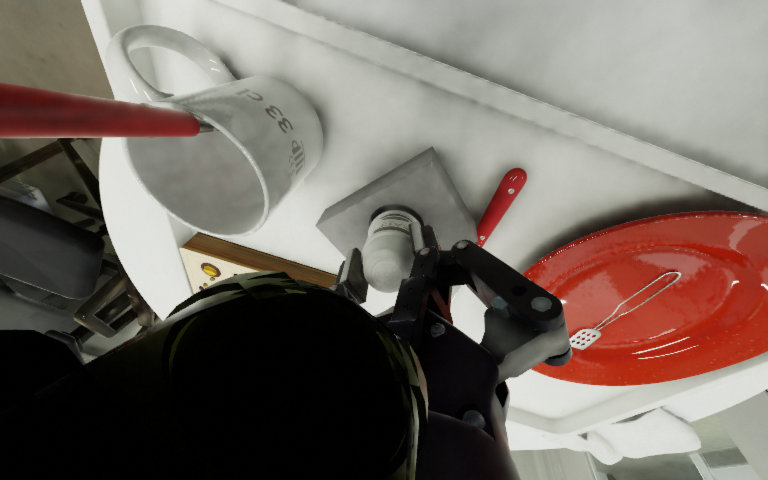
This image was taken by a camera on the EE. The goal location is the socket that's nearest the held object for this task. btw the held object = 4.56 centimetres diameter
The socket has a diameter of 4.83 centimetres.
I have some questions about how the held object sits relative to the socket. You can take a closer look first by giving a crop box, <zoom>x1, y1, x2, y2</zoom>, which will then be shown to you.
<zoom>340, 160, 510, 330</zoom>
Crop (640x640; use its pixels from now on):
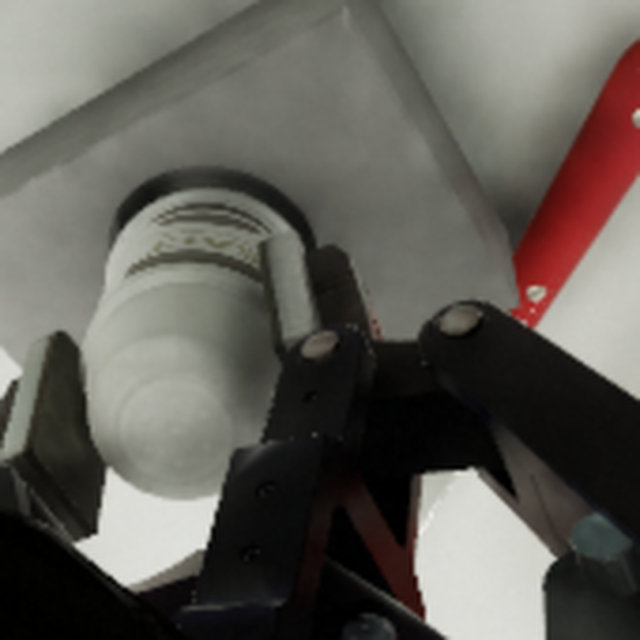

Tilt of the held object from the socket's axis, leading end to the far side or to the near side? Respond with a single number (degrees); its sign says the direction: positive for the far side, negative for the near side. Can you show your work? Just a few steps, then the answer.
If it were straight, the held object would be seen about 39° from end-on
It's seen about 19° from end-on
Its tail end leans 39 - 19 = 20° to the near side, so its leading end points to the far side
Final answer: 20
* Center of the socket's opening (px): (211, 257)
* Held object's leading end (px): (208, 288)
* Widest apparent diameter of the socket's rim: 211 px
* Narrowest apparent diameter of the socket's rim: 169 px
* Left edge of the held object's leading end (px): (107, 267)
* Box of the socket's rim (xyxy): [108, 166, 318, 337]
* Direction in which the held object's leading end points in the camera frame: [0.11, -0.33, 0.94]
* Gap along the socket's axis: 10.7 mm
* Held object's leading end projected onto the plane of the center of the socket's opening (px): (214, 259)
